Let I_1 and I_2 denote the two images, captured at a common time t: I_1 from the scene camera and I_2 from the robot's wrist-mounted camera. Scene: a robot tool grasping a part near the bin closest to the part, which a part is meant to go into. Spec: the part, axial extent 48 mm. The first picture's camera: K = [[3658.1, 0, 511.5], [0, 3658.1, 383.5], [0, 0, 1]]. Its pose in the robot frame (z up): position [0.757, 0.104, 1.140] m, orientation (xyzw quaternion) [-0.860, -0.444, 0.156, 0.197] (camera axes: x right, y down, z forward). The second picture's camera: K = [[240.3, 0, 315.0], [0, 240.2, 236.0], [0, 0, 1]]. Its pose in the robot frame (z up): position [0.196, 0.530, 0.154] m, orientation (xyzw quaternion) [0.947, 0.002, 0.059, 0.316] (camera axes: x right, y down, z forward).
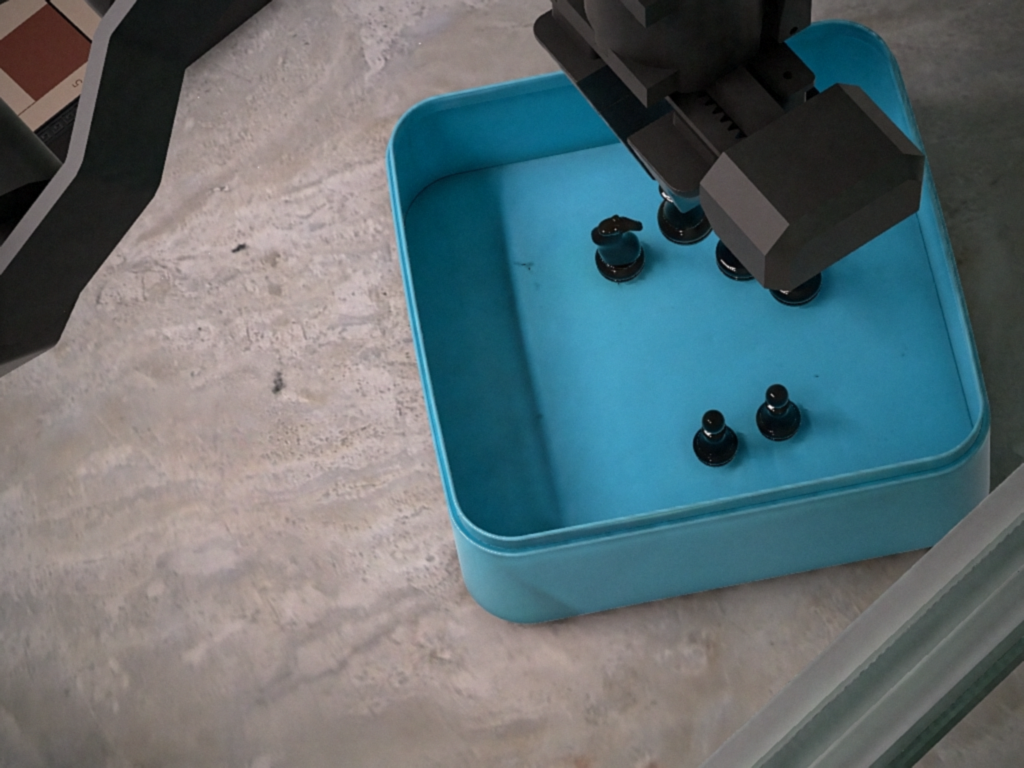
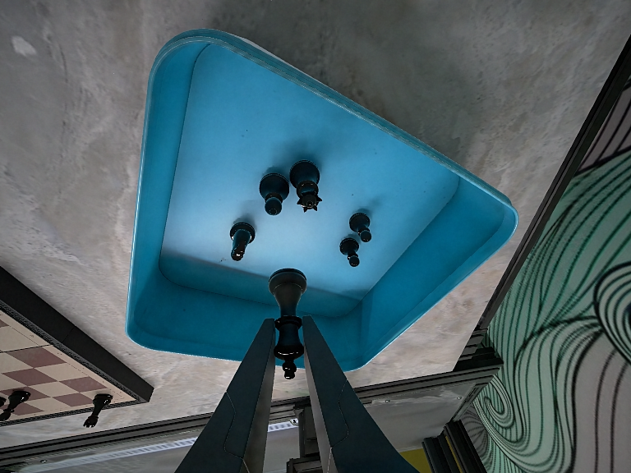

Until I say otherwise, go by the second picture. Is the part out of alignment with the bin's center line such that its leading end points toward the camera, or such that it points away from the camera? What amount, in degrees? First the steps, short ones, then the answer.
If it were straight, the part would be seen about 47° from end-on
It's seen about 52° from end-on
Its back end leans 52 - 47 = 5° away from the camera, so its leading end points toward the camera
Answer: 5° toward

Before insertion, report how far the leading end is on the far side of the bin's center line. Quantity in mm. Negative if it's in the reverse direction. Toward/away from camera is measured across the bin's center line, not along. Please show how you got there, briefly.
The second picture: leading end at x=287, y=279, bin at x=309, y=289
The first picture: leading end at x=687, y=221, bin at x=678, y=270
Let g be the gap along the axis, d the offset away from the second picture's camera, and s the offset to the right in the second picture
s ≈ -11.5 mm
In the second picture it looks -6.4 mm out along the axis: 0.76 g + 0.65 d + 0.03 s = -6.4
In the first picture it looks 16.4 mm out along the axis: 0.51 g - 0.47 d - 0.72 s = 16.4
Solving: g = 3.5 mm, d = -13.4 mm
Answer: -13.4

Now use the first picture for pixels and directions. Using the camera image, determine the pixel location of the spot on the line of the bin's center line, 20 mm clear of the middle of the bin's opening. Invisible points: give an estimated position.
x=675, y=240

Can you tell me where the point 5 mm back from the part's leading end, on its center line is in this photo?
x=685, y=214

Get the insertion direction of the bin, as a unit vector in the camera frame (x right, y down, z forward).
[0.09, 0.48, 0.87]

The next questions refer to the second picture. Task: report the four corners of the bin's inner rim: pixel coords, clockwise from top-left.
x=158, y=1, x=535, y=218, x=354, y=374, x=124, y=347

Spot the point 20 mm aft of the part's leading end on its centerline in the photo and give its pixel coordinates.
x=288, y=313

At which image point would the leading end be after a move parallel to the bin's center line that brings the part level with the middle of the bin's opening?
x=287, y=274

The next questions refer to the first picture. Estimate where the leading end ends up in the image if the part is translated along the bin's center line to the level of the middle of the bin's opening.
x=688, y=226
